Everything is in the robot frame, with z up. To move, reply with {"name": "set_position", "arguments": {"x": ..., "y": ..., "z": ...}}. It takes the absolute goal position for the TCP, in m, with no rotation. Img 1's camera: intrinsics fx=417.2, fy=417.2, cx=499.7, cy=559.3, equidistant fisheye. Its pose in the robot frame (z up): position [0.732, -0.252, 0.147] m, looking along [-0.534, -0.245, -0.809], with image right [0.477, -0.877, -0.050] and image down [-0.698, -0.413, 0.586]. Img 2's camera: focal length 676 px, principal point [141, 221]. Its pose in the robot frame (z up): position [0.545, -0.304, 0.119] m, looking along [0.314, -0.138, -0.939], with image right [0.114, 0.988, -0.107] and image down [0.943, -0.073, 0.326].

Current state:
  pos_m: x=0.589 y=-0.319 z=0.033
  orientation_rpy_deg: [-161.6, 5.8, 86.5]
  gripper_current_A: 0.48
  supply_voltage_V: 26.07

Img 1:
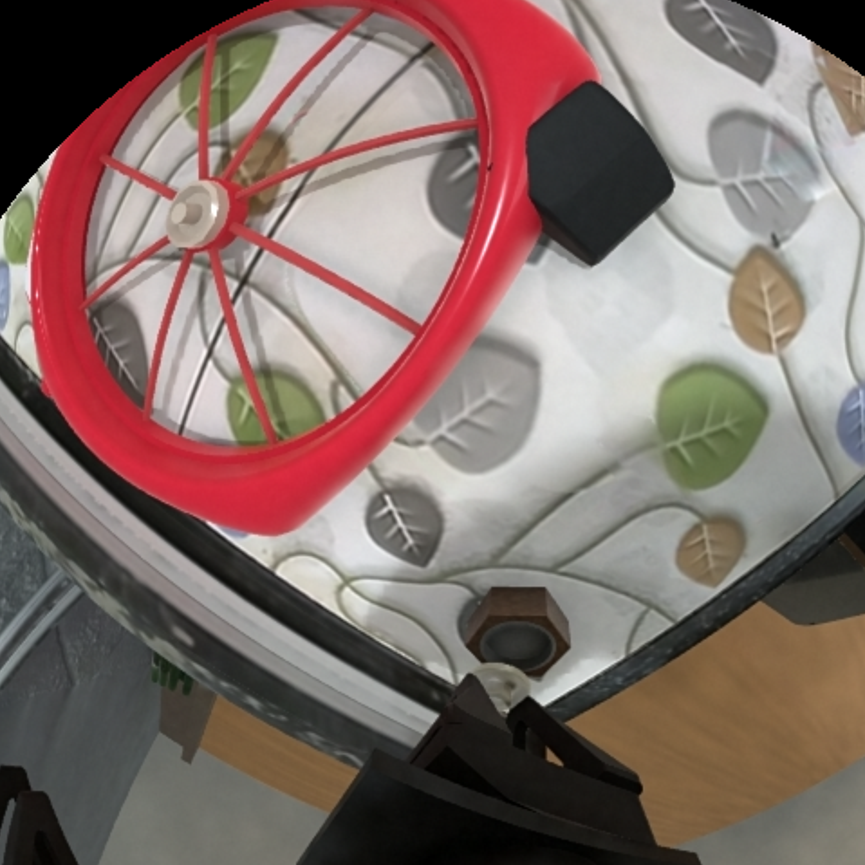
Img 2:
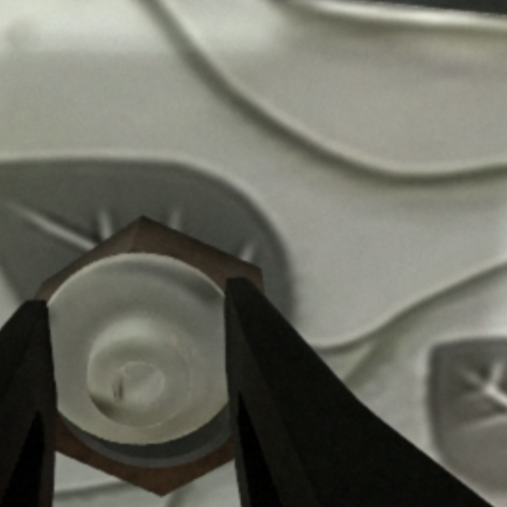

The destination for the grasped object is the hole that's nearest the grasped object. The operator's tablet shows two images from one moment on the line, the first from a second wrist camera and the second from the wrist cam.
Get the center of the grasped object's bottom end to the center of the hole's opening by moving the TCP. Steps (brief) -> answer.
Now at x=0.589 y=-0.319 z=0.033
Move by x=0.014 y=-0.002 z=-0.012
x: 0.589 + 0.014 = 0.603
y: -0.319 - 0.002 = -0.321
z: 0.033 - 0.012 = 0.021
So: {"name": "set_position", "arguments": {"x": 0.603, "y": -0.321, "z": 0.021}}
